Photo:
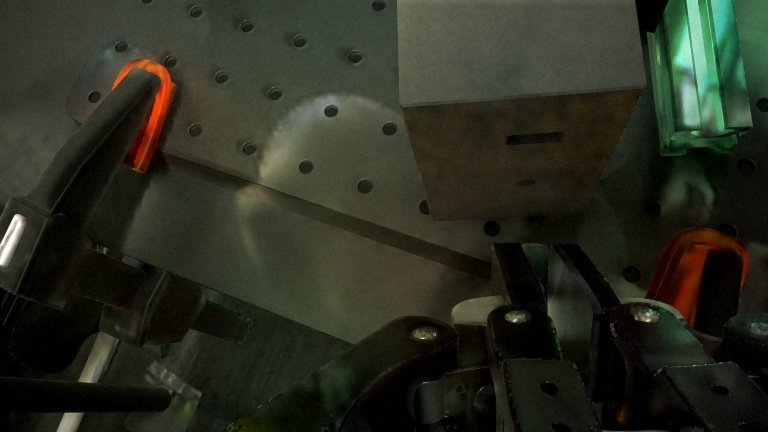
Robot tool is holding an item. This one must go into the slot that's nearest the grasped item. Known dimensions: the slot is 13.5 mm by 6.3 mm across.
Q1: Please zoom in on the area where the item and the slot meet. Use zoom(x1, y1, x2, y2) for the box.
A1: zoom(460, 90, 630, 260)
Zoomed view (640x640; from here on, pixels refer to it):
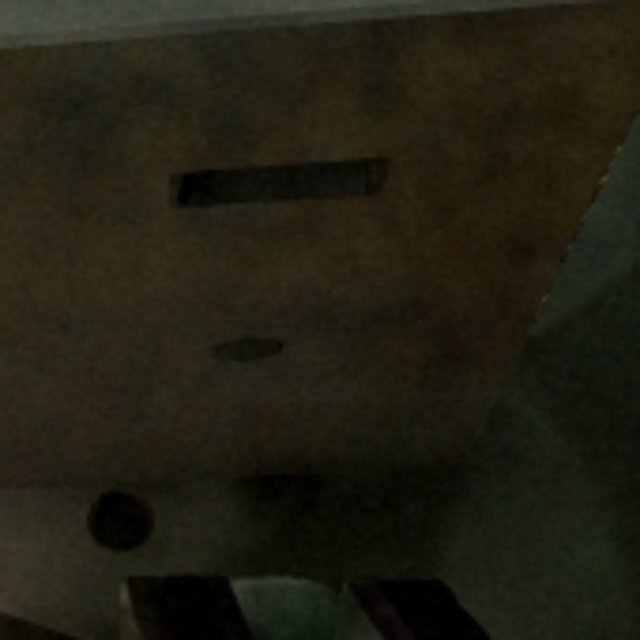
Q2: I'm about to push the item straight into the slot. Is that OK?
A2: Not yet. Swing the item's rear end 3° nearer to the camera, pivoting on its leading end. Twist it 12° anticlockwise, as seen from its rear end. Move the item 3.6 mm to the right and 7.3 mm nearer to the camera. Then guide it straight in.
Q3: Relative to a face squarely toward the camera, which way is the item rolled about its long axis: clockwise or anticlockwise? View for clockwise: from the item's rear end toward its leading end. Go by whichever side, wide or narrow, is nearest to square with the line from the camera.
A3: clockwise
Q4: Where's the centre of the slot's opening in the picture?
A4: (277, 183)
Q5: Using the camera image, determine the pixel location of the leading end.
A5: (257, 582)
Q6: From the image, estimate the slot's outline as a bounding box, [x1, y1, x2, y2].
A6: [177, 159, 381, 207]
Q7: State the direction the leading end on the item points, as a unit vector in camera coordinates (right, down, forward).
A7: [-0.02, -0.97, 0.23]
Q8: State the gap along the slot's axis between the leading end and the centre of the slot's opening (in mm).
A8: 26.7
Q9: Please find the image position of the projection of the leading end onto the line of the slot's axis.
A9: (308, 553)
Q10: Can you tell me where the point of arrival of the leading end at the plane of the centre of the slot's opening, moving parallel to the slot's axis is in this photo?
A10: (228, 227)
